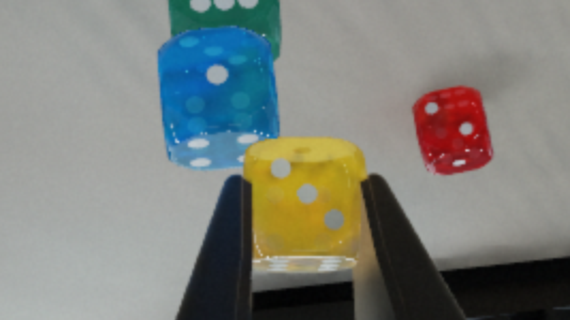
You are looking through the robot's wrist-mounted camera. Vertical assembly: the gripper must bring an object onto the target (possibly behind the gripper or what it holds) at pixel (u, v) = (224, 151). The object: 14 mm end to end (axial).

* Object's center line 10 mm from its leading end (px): (303, 231)
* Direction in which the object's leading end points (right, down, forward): [-0.02, -0.97, 0.26]
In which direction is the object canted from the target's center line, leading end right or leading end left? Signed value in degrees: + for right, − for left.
6
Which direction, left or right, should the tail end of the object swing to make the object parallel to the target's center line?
Right
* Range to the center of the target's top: 14.6 cm
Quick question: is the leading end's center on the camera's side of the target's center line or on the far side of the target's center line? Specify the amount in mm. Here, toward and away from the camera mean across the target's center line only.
Camera's side, 3.1 mm
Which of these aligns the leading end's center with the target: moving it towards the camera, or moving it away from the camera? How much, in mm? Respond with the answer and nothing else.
Away, 3.1 mm
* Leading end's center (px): (302, 149)
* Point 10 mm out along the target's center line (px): (232, 227)
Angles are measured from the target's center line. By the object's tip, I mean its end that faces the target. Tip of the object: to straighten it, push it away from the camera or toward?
Away
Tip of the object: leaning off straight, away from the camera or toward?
Toward
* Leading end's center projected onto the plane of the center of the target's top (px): (299, 131)
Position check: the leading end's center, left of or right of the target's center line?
Right
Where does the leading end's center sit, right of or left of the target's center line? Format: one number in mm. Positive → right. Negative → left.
9.4
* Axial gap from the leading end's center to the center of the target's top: 2.3 mm
